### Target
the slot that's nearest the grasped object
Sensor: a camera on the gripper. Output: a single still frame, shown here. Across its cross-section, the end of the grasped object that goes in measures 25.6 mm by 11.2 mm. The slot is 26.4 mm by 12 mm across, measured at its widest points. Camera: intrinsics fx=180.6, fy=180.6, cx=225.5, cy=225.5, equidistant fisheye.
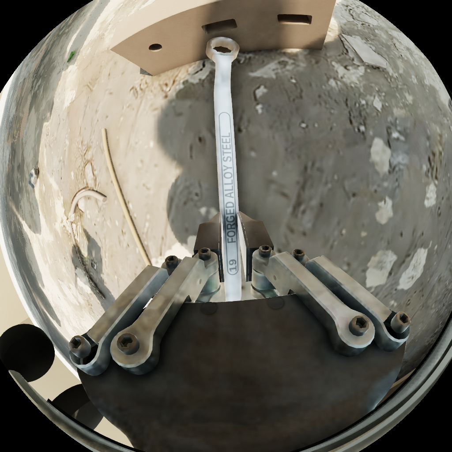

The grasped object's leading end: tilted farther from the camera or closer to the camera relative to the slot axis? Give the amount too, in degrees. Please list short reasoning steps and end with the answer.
Leading end at (221, 40)
50 mm back along its center line: (224, 81)
If it were straight, that would be at (225, 84)
The difference has a component of 2.4 px closer to the camera
At about 0.64 px/mm, that's 2.4 / 0.64 = 3.8 mm
Its rear end leans asin(3.8 / 50) = 4° that way, so its leading end points farther from the camera
Final answer: farther, 4°
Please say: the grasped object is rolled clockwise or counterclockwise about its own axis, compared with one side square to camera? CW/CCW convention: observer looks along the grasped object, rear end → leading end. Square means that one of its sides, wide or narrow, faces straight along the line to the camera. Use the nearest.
clockwise
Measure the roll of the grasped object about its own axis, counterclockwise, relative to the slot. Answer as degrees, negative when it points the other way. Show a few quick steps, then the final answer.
Across its leading end, its midline runs from (214, 40) to (228, 41)
Matched to the slot, that would run from (214, 42) to (228, 39)
So it's rolled about 25° clockwise
Final answer: -25
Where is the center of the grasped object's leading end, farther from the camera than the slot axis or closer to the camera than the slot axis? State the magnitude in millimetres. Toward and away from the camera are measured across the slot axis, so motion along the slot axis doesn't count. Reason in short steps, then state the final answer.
Leading end at (221, 40), slot at (219, 26)
Gap along the axis ≈ 5.1 mm
Pushed straight in, it lands at (221, 36)
Its miss has a component of 10.6 px farther from the camera
Scale that way ≈ 0.75 px/mm
Offset = 10.6 / 0.75 = 14.1 mm
Final answer: farther, 14.1 mm
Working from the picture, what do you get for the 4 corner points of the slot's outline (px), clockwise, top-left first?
(200, 26), (234, 18), (237, 27), (206, 34)
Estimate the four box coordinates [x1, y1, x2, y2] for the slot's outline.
[200, 18, 237, 34]
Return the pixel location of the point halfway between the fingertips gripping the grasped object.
(229, 214)
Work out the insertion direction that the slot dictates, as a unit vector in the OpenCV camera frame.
[-0.06, -0.97, -0.24]
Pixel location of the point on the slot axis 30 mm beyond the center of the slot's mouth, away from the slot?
(221, 49)
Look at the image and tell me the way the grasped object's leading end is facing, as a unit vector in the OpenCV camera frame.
[-0.05, -0.98, -0.17]
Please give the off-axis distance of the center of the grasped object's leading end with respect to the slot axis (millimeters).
14.1 mm
